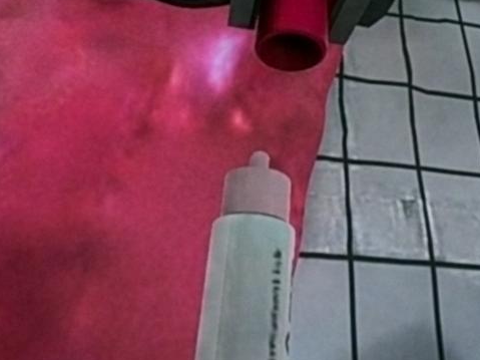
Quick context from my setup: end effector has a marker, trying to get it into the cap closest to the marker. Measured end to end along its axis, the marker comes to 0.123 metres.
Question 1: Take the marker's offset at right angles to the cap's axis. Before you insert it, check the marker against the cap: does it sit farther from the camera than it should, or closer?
Closer

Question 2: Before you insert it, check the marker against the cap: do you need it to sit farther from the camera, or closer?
Farther

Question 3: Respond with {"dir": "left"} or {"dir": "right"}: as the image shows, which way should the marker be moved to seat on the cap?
{"dir": "right"}

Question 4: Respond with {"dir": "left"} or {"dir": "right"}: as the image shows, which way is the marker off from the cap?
{"dir": "left"}
